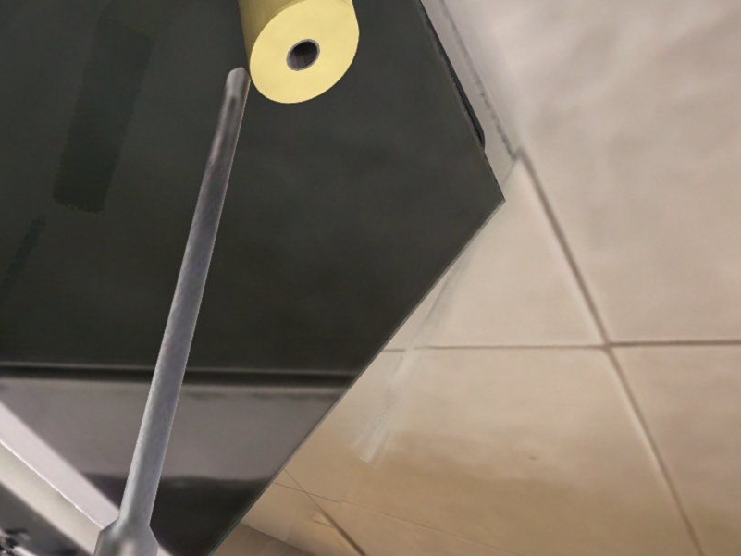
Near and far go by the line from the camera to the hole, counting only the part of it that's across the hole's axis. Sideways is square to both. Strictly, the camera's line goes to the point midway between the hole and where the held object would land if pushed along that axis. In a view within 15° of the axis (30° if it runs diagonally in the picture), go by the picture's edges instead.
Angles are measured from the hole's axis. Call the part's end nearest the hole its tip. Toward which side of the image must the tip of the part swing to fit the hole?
Left
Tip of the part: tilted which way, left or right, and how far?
14° to the right
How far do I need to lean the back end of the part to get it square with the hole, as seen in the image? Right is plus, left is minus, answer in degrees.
14°
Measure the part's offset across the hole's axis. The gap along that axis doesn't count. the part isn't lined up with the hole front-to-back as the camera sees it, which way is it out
forward, toward the camera
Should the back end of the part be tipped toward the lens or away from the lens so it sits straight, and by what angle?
Away from the lens, 6°
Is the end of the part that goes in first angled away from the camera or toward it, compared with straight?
away
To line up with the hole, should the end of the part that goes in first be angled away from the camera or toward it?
toward
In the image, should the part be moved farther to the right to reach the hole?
Yes
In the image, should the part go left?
No
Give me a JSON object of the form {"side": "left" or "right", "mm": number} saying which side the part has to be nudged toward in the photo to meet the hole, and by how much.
{"side": "right", "mm": 10}
